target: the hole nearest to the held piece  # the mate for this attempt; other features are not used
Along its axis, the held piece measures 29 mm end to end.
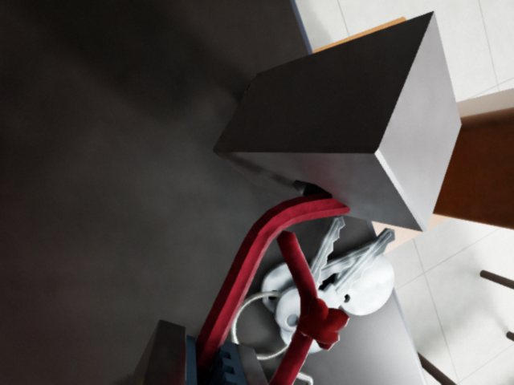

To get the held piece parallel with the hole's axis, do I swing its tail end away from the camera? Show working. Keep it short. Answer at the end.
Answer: Leading end at (264, 224)
20 mm back along its center line: (223, 310)
If it were straight, that would be at (221, 312)
The difference has a component of 2.2 px away from the camera
At about 1.13 px/mm, that's 2.2 / 1.13 = 1.9 mm
Its tail end leans asin(1.9 / 20) = 5° that way, so its leading end points toward the camera
=> no
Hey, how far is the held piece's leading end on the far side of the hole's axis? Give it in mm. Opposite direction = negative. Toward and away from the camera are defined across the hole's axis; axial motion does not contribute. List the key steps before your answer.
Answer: Leading end at (264, 224), hole at (312, 192)
Gap along the axis ≈ 11.7 mm
Pushed straight in, it lands at (286, 179)
Its miss has a component of 1.1 px toward the camera
Scale that way ≈ 1.39 px/mm
Offset = 1.1 / 1.39 = 0.8 mm
=> -0.8
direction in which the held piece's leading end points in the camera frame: [0.43, -0.89, 0.14]
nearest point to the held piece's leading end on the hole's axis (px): (291, 238)
